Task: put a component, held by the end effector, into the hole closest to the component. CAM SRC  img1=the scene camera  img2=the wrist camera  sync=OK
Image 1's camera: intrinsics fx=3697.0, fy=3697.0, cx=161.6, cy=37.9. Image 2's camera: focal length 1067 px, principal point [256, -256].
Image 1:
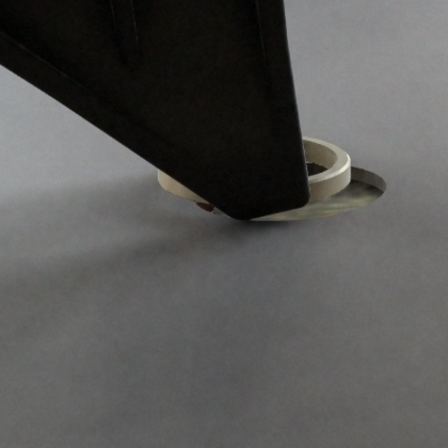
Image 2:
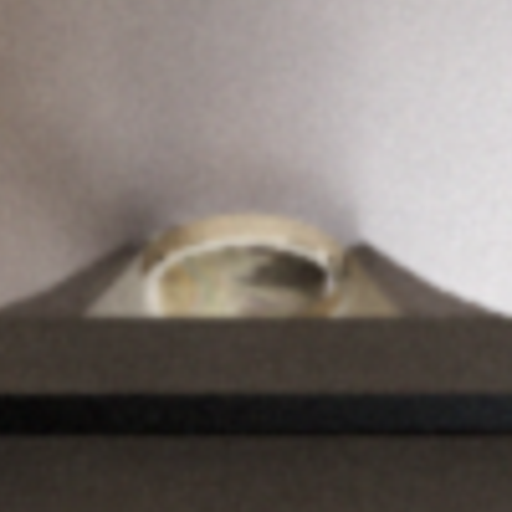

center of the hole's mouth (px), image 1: [289, 191]
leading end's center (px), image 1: [254, 179]
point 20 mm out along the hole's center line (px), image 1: [282, 68]
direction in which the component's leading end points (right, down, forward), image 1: [0.01, 0.97, 0.25]
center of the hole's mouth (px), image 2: [223, 285]
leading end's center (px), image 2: [246, 274]
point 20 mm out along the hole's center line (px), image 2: [221, 432]
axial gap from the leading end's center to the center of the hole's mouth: 1.6 mm
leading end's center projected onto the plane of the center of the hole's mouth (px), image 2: [246, 264]
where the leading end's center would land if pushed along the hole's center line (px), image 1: [254, 188]
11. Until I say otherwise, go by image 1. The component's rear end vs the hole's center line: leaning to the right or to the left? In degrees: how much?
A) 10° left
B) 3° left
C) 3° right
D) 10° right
C
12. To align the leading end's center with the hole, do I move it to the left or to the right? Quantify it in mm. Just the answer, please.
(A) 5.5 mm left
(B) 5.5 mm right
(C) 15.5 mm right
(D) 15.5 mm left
B
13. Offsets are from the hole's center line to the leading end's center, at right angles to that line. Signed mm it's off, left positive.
5.5 mm
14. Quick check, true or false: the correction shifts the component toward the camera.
True
